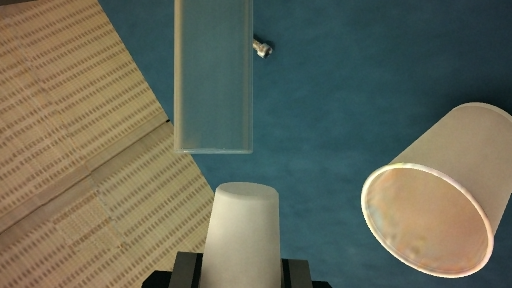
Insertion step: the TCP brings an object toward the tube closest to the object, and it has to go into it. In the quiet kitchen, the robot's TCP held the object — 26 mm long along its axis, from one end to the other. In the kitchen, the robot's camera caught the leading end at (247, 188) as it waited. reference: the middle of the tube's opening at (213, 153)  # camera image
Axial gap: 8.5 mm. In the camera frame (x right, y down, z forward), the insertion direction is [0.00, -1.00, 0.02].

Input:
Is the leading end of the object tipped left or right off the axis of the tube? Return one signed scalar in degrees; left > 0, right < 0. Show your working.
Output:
Leading end at (247, 188)
20 mm back along its center line: (241, 267)
If it were straight, that would be at (247, 271)
The difference has a component of 6.0 px left
At about 4.09 px/mm, that's 6.0 / 4.09 = 1.5 mm
Its tail end leans asin(1.5 / 20) = 4° that way, so its leading end points right
Final answer: -4
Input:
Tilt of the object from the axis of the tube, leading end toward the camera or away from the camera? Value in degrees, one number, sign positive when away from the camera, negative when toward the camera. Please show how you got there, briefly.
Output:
If it were straight, the object would be seen about 93° from end-on
It's seen about 103° from end-on
Its tail end leans 103 - 93 = 10° away from the camera, so its leading end points toward the camera
Final answer: -10
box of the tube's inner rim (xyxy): [178, 153, 248, 153]
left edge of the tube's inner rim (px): (178, 153)
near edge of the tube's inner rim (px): (212, 153)
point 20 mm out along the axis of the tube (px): (213, 228)
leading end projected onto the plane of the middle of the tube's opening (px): (247, 153)
